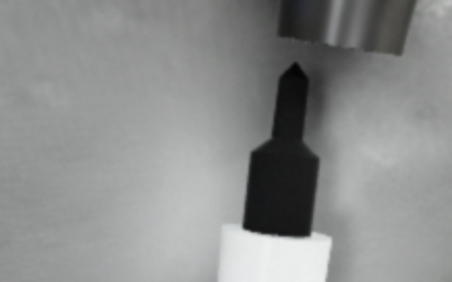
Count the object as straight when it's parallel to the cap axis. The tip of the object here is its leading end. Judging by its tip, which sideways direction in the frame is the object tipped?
Left

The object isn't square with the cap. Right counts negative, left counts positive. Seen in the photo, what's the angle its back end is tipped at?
-2°

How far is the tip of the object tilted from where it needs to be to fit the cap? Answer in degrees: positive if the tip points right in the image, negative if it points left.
-2°

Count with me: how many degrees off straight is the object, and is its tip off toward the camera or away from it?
10 degrees, away from the camera.

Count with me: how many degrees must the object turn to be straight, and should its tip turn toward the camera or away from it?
10 degrees, toward the camera.

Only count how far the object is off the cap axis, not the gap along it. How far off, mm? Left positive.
5.1 mm

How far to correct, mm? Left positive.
-5.1 mm

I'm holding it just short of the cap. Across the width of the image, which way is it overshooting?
To the left.
